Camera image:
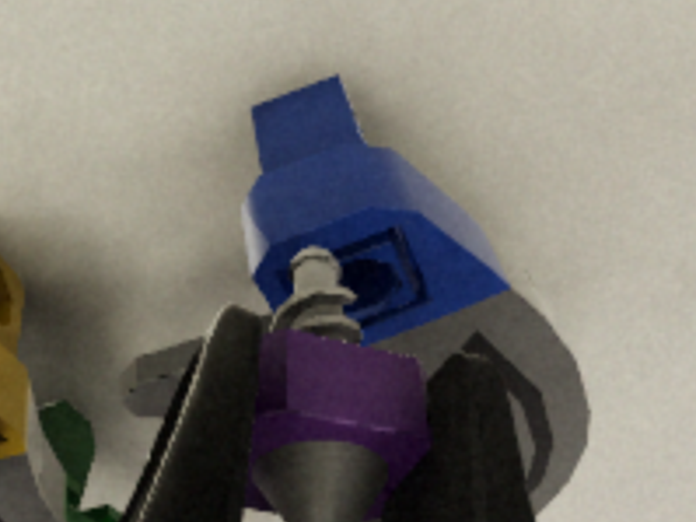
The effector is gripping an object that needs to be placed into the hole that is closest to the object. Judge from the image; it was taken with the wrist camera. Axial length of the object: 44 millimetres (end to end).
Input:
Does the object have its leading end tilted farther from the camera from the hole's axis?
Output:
Yes
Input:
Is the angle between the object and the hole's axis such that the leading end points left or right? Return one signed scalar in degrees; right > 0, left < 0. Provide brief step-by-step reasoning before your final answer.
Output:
Leading end at (314, 259)
30 mm back along its center line: (319, 443)
If it were straight, that would be at (362, 444)
The difference has a component of 40.5 px left
At about 9.15 px/mm, that's 40.5 / 9.15 = 4.4 mm
Its back end leans asin(4.4 / 30) = 8° that way, so its leading end points right
Answer: +8
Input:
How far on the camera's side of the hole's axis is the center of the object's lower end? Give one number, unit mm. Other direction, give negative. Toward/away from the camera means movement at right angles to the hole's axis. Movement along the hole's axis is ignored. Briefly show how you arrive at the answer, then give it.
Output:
Leading end at (314, 259), hole at (358, 289)
Gap along the axis ≈ 7.4 mm
Pushed straight in, it lands at (305, 223)
Its miss has a component of 77.0 px closer to the camera
Scale that way ≈ 4.54 px/mm
Offset = 77.0 / 4.54 = 17.0 mm
Answer: +17.0
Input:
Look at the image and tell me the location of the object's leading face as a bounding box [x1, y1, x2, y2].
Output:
[291, 242, 337, 275]
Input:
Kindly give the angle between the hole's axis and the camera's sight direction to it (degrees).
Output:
49
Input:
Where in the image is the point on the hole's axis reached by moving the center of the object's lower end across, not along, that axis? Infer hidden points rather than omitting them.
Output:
(368, 324)
